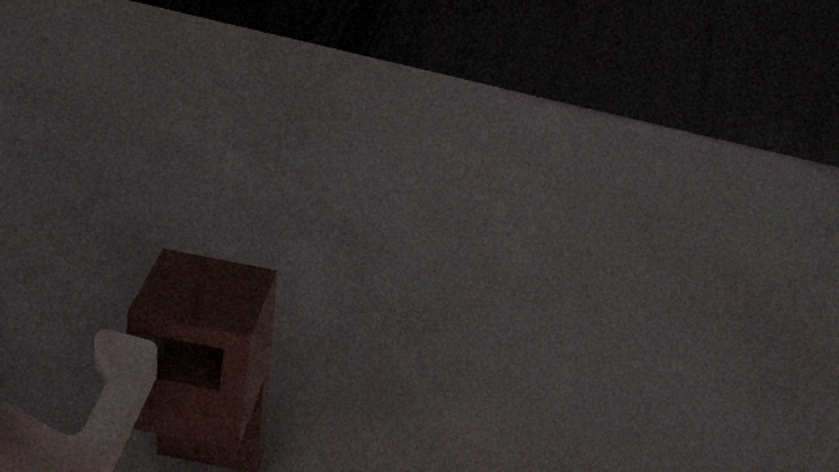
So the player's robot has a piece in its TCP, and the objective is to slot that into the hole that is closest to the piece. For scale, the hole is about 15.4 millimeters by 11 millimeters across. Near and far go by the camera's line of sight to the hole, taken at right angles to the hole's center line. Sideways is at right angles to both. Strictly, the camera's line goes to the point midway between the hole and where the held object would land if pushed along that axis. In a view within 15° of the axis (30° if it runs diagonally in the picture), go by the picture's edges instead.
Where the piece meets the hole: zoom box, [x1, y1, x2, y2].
[0, 142, 330, 472]
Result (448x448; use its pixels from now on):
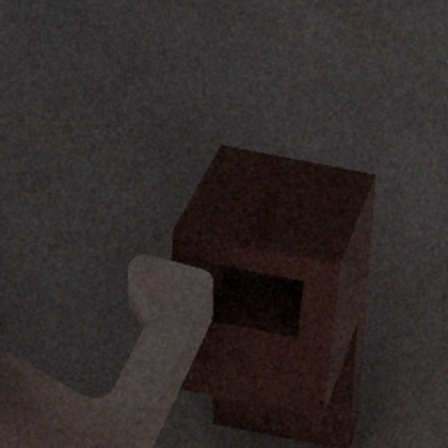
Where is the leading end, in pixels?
(176, 280)
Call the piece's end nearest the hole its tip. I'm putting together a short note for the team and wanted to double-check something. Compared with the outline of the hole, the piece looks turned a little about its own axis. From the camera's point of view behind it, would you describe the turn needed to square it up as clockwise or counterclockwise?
Counterclockwise
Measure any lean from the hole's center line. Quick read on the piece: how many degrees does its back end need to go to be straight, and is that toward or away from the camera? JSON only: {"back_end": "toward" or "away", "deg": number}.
{"back_end": "toward", "deg": 16.3}
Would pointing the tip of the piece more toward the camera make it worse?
Yes
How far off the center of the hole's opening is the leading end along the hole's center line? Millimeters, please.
9.1 mm
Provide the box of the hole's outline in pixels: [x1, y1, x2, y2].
[202, 262, 303, 337]
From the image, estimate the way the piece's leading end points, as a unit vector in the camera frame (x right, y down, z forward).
[0.21, -0.68, 0.70]
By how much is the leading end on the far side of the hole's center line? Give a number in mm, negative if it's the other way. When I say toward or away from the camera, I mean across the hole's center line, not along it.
-4.5
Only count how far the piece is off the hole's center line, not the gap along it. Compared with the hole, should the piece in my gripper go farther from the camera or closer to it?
It should go farther from the camera.
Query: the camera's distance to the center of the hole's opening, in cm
28.5 cm
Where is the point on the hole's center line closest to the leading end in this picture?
(237, 334)
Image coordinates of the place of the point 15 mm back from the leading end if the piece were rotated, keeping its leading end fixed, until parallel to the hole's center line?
(145, 337)
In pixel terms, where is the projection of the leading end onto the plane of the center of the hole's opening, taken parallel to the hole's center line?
(194, 247)
